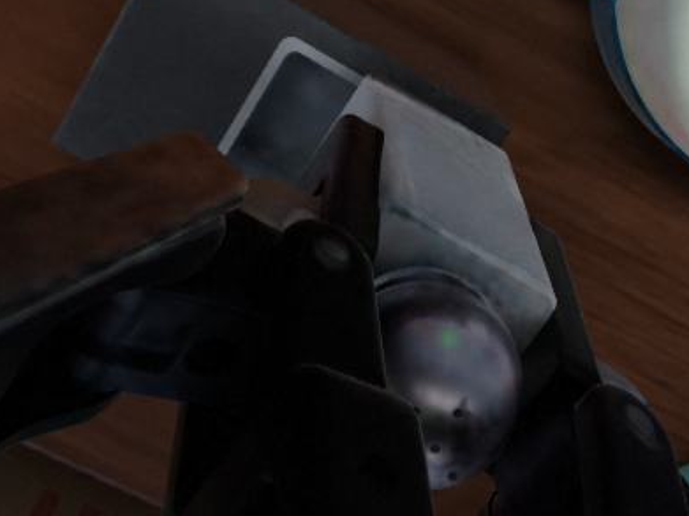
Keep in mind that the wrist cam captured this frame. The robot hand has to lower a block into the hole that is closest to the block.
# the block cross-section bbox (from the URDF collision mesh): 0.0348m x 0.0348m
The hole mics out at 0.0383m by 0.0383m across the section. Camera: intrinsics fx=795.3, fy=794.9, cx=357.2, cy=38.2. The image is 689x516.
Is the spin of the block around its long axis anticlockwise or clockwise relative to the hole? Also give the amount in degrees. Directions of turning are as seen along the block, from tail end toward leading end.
Clockwise, 1 degree
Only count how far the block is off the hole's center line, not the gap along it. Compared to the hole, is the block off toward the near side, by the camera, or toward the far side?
Toward the near side, 0.7 mm.
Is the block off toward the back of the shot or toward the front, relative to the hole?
Toward the front
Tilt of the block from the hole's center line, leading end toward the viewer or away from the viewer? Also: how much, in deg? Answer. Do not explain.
Away, 1 degree
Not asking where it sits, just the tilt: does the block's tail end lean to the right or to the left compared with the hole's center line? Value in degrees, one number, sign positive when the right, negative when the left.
1
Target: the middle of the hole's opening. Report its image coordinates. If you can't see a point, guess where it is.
[322, 163]
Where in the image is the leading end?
[395, 177]
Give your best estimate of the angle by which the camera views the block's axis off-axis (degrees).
23 degrees
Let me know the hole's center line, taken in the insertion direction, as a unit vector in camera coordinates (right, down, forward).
[0.02, -0.23, 0.97]
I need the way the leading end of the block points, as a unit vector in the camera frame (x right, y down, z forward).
[-0.01, -0.22, 0.98]
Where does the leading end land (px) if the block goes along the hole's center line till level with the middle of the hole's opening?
[394, 163]
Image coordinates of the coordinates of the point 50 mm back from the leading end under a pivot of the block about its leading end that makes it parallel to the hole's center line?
[405, 310]
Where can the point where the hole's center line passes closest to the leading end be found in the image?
[320, 176]
